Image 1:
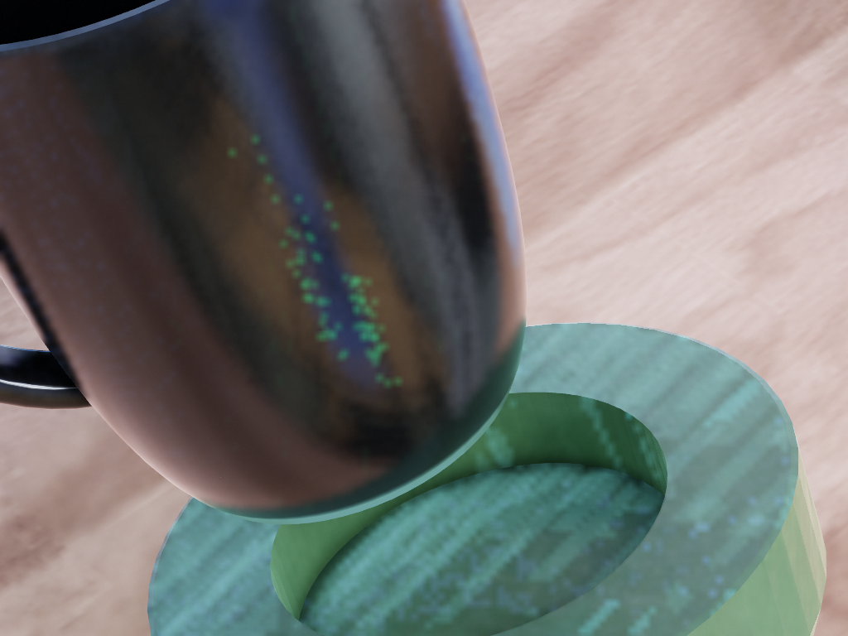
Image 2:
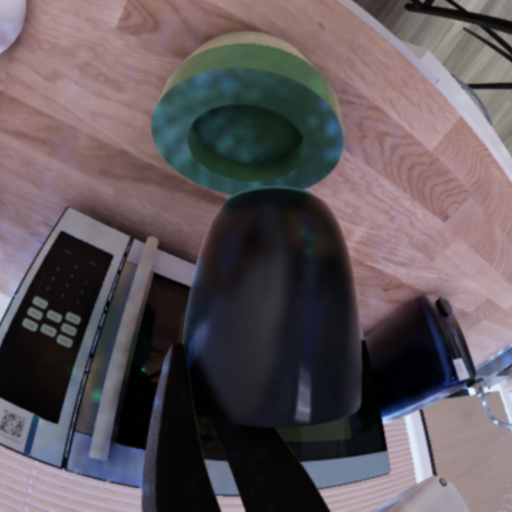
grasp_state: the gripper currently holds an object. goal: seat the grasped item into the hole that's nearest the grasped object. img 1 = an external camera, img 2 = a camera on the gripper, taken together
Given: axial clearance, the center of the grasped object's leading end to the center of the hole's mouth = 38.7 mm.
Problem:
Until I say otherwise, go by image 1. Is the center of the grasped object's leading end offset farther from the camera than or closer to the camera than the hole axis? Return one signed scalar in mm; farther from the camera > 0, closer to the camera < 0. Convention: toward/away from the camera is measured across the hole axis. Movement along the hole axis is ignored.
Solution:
-17

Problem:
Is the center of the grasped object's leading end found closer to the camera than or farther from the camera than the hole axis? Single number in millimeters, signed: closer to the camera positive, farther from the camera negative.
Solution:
17

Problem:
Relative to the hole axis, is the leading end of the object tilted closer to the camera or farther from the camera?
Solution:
Farther

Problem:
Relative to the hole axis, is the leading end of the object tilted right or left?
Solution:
Right
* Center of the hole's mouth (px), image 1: (466, 514)
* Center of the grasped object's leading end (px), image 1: (352, 409)
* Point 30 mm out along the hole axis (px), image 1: (419, 376)
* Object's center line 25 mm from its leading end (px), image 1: (298, 290)
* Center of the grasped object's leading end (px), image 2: (275, 211)
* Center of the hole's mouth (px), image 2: (245, 148)
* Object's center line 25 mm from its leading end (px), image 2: (274, 255)
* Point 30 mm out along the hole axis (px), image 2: (239, 190)
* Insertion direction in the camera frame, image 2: [0.11, -0.86, 0.50]
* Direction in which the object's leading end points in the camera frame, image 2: [0.06, -0.89, 0.46]
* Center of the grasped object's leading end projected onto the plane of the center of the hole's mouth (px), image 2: (278, 155)
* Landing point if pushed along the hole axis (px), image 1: (417, 591)
